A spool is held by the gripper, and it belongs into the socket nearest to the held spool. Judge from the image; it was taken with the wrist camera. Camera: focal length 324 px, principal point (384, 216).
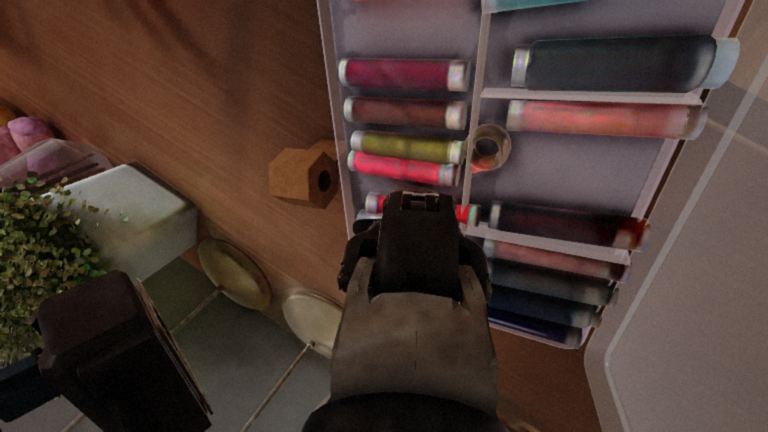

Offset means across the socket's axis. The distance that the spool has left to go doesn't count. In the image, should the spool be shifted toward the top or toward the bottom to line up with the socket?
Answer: Toward the top

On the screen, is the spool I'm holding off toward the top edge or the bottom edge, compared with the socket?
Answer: bottom
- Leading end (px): (368, 202)

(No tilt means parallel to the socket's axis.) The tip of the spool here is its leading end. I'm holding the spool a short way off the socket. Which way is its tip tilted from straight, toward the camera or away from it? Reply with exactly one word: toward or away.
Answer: toward

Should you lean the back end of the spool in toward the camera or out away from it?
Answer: toward
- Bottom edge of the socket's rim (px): (323, 192)
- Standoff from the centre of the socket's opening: 31.8 mm
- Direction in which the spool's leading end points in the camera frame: [-0.97, -0.13, 0.20]
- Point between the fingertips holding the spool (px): (412, 201)
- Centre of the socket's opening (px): (324, 181)
